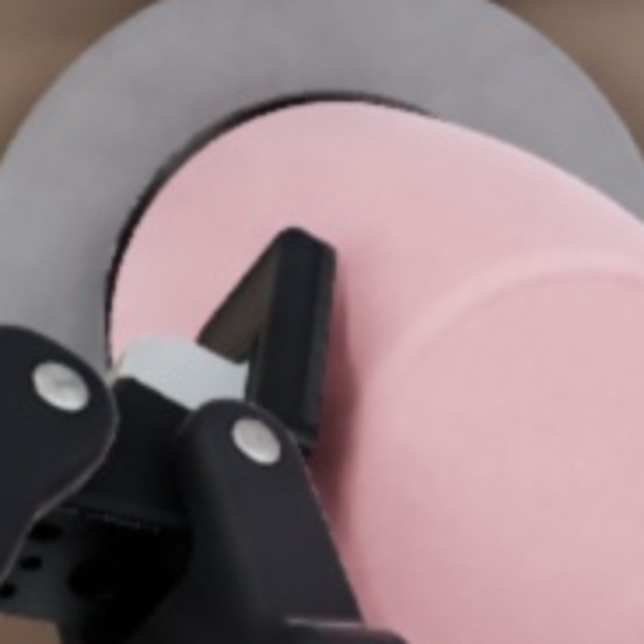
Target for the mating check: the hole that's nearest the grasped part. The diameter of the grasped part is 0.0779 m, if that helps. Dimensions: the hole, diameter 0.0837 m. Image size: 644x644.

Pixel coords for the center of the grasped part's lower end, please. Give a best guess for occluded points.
(337,326)

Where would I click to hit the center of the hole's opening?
(333,318)

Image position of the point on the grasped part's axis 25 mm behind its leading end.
(376,353)

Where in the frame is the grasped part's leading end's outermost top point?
(344,101)

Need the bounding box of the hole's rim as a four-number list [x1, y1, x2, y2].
[101, 90, 556, 548]

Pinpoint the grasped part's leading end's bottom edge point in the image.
(331,545)

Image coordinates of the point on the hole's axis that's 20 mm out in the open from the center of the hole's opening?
(344,324)

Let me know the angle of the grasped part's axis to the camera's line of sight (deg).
17

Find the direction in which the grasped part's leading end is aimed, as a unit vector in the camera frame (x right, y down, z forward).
[-0.29, -0.09, 0.95]

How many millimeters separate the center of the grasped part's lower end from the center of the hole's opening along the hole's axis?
Unclear from nearly end-on: probably 10 to 39 mm. A side view would help.

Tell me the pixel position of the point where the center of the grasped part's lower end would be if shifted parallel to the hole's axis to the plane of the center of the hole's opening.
(330,321)

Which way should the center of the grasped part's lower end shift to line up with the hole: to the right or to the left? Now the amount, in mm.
1 mm right

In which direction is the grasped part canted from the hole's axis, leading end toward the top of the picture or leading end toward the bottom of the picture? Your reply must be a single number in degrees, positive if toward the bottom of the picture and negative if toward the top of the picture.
-7
